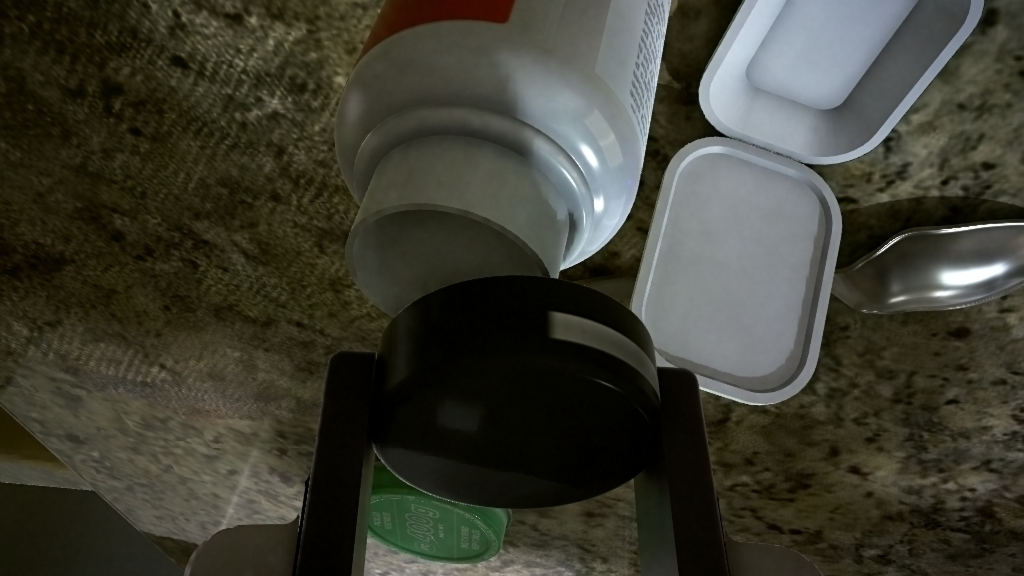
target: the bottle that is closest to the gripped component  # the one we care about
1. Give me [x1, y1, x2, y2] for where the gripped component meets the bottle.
[270, 16, 830, 576]
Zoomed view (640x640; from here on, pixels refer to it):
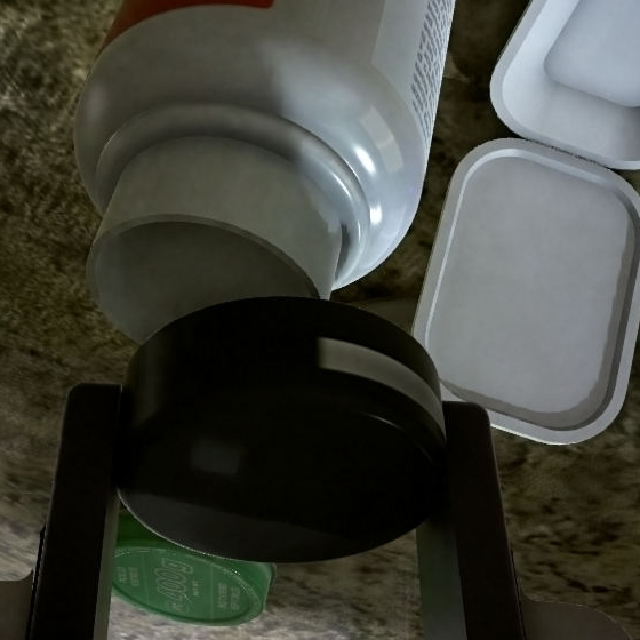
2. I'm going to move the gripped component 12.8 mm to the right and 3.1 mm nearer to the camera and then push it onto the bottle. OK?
Not yet. That move goes the wrong way. Swing the gripped component's back end 11 degrees to the left and 3 degrees further from the camera, pivoting on its leading end. Move the gripped component 12.8 mm to the left and 3.1 mm nearer to the camera. Then slide it straight on.
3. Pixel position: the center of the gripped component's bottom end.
(281, 393)
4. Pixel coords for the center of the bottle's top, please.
(203, 299)
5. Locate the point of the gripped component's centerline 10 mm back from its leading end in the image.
(281, 461)
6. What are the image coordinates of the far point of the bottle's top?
(189, 366)
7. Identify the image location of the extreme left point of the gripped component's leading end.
(123, 375)
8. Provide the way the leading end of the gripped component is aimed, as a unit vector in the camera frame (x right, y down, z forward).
[0.00, -0.78, 0.63]
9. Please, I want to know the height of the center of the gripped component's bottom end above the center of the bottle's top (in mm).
8.7 mm
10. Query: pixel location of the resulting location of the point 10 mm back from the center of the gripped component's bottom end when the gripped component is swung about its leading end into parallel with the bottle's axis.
(264, 460)
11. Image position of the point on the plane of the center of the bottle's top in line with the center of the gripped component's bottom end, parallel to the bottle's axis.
(294, 339)
